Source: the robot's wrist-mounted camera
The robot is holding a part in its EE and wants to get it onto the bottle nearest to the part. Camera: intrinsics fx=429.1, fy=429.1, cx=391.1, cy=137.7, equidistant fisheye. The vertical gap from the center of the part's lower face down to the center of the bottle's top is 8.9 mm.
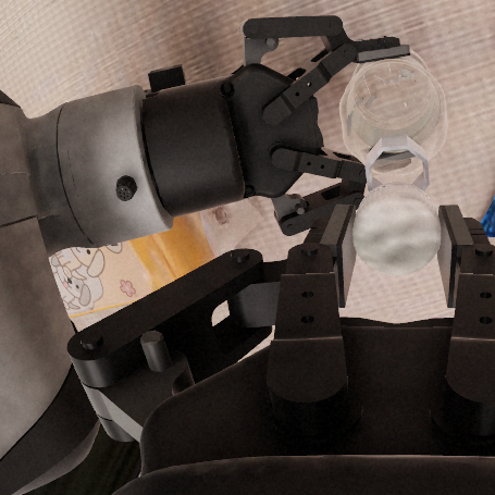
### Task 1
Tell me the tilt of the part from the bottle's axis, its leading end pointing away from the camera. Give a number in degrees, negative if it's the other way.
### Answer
+7
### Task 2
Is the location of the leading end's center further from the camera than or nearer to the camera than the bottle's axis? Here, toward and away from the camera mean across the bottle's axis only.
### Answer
Further
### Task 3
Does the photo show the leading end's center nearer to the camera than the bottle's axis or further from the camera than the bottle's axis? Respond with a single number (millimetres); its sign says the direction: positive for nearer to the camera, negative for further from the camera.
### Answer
-15.0
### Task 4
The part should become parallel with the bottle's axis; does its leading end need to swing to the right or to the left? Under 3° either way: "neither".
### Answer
neither
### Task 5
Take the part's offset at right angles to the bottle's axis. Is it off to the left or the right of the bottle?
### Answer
left
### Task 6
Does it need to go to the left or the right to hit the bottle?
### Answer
right
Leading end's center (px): (397, 220)
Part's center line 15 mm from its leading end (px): (396, 236)
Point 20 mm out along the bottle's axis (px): (398, 197)
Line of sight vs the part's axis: 22°
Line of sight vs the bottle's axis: 23°
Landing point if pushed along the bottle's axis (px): (396, 210)
